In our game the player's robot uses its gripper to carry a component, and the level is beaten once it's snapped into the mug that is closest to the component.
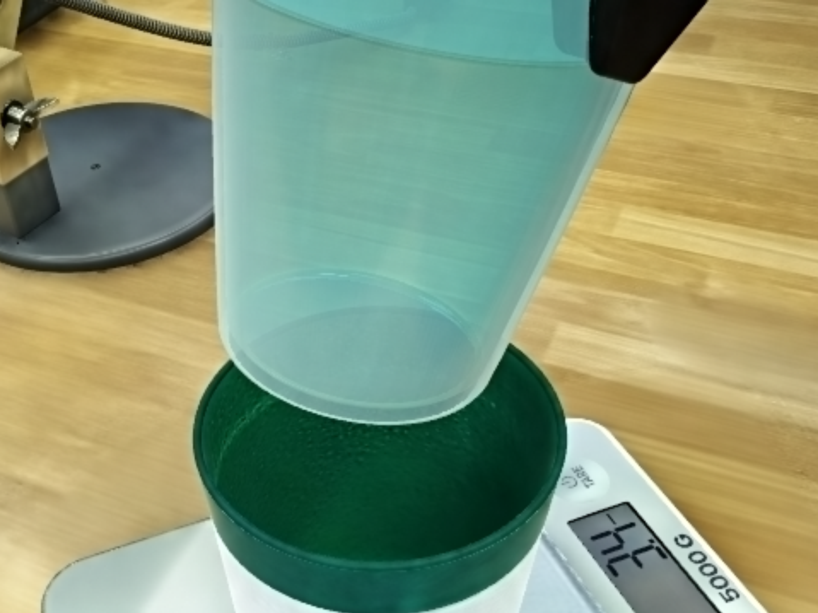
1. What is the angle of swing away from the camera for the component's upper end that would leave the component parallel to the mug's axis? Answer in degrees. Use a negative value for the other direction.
-8

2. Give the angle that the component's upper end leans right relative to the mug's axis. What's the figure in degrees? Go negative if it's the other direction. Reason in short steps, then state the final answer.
Lower end at [354, 344]
50 mm back along its center line: [408, 94]
If it were straight, that would be at [352, 109]
The difference has a component of 56.8 px right
At about 6.04 px/mm, that's 56.8 / 6.04 = 9.4 mm
Its upper end leans asin(9.4 / 50) = 11° that way, so its lower end points left
=> +11

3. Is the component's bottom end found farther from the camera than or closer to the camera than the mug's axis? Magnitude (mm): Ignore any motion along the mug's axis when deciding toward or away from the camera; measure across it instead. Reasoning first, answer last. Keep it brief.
Lower end at [354, 344], mug at [376, 420]
Gap along the axis ≈ 10.5 mm
Pushed straight in, it lands at [354, 383]
Its miss has a component of 37.3 px farther from the camera
Scale that way ≈ 3.34 px/mm
Offset = 37.3 / 3.34 = 11.2 mm
=> Farther, 11.2 mm

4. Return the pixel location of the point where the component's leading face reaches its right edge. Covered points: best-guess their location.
[488, 364]

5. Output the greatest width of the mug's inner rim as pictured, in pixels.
358 px

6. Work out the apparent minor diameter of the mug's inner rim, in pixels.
249 px

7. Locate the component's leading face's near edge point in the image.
[357, 426]

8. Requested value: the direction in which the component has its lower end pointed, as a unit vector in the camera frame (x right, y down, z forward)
[-0.12, 0.75, 0.65]
